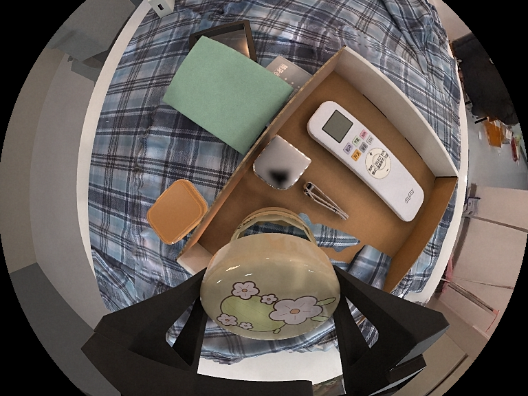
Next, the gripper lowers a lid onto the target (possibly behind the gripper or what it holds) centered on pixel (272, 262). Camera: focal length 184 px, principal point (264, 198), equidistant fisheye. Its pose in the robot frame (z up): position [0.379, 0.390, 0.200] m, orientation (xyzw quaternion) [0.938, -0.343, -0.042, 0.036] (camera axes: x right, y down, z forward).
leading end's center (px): (270, 286)
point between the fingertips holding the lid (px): (270, 276)
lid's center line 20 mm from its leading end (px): (270, 314)
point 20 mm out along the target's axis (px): (272, 275)
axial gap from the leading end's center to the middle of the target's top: 32.2 mm
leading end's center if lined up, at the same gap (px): (272, 285)
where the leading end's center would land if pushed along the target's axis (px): (271, 263)
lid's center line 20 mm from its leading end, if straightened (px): (269, 308)

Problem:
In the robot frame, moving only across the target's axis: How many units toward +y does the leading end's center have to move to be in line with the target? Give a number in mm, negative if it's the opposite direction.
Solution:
-0.2

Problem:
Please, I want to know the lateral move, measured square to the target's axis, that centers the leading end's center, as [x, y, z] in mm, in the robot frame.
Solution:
[1.4, -0.2, 0.0]

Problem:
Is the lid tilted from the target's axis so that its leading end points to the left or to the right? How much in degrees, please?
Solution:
left, 2°

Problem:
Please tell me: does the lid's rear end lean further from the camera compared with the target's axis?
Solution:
yes

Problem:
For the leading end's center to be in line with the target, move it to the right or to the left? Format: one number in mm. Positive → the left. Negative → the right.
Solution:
-1.1

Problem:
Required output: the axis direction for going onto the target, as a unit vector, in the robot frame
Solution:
[0.00, 0.00, -1.00]
